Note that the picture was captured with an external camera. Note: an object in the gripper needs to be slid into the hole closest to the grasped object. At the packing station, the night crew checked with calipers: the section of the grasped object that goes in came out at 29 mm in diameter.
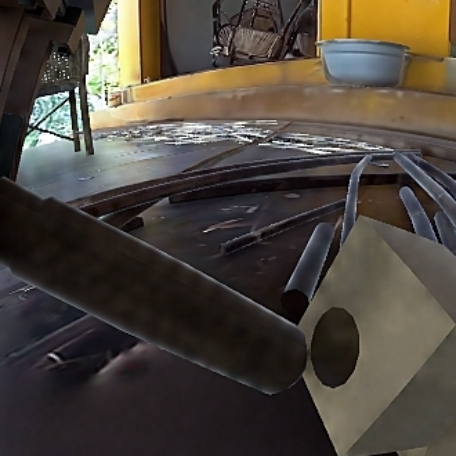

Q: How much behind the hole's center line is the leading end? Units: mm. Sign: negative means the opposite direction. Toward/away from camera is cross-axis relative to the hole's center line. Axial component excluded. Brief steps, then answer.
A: Leading end at (289, 363), hole at (333, 347)
Gap along the axis ≈ 14.4 mm
Pushed straight in, it lands at (319, 365)
Its miss has a component of 12.6 px away from the viewer
Scale that way ≈ 1.44 px/mm
Offset = 12.6 / 1.44 = 8.8 mm
Answer: 8.8

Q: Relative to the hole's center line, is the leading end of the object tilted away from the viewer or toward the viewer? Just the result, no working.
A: Away

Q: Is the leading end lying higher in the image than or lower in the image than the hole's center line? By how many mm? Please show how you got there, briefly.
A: Leading end at (289, 363), hole at (333, 347)
Gap along the axis ≈ 14.4 mm
Pushed straight in, it lands at (319, 365)
Its miss has a component of 19.0 px toward the bottom of the picture
Scale that way ≈ 2.47 px/mm
Offset = 19.0 / 2.47 = 7.7 mm
Answer: Lower, 7.7 mm
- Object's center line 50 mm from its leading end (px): (183, 311)
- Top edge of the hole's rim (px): (335, 306)
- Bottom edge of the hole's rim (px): (330, 388)
